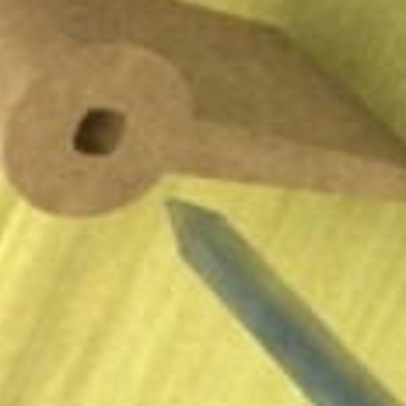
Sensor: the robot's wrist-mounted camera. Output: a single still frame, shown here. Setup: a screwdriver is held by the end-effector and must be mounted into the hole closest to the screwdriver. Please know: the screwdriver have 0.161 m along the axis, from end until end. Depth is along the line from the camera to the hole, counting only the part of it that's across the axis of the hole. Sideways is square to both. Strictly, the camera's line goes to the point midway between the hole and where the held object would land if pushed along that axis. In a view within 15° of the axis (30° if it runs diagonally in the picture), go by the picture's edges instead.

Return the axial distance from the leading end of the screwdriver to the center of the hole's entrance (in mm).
19 mm

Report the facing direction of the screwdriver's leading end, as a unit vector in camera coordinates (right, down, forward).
[-0.59, -0.51, 0.63]

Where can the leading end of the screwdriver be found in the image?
(171, 203)

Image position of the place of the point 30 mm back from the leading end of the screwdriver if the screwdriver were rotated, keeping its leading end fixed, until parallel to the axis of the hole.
(321, 369)

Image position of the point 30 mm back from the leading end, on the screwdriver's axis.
(324, 368)

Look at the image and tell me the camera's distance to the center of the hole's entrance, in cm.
21.1 cm

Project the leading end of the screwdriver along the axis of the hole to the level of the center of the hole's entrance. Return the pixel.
(90, 114)

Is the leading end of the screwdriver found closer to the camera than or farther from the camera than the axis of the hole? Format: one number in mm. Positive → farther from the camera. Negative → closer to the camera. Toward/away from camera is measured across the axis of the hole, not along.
-3

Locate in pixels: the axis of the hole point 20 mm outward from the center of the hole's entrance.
(185, 227)

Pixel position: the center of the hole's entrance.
(100, 132)

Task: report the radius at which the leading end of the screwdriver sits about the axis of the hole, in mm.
3 mm
